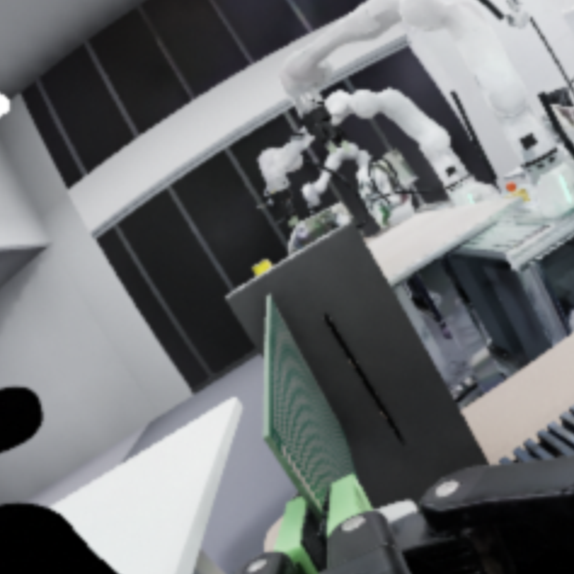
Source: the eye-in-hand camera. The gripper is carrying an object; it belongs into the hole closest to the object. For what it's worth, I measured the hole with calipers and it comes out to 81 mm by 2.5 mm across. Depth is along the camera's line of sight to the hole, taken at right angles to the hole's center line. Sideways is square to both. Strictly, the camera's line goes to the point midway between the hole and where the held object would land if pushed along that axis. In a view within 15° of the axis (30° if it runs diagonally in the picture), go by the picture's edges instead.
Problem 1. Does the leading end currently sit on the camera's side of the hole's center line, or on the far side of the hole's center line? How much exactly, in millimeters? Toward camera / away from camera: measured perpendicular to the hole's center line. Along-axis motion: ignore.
20.0 mm to the camera's side
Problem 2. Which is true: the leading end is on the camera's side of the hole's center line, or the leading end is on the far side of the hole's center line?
camera's side
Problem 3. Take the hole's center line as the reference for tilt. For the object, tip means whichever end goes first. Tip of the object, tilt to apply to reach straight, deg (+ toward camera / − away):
-8°
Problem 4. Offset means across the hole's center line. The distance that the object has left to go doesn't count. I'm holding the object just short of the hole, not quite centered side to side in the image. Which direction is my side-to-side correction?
Rightward.
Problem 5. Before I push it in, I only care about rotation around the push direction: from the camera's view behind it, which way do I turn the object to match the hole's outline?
Counterclockwise
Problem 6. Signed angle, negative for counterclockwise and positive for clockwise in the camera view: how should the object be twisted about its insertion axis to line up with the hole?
-5°
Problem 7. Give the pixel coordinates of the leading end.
(307, 369)
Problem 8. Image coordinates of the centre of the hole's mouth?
(366, 383)
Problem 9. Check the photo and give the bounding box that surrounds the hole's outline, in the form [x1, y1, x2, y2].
[322, 312, 406, 446]
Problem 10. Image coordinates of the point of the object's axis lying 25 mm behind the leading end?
(312, 392)
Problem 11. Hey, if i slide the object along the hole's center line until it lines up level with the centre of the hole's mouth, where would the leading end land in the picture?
(307, 365)
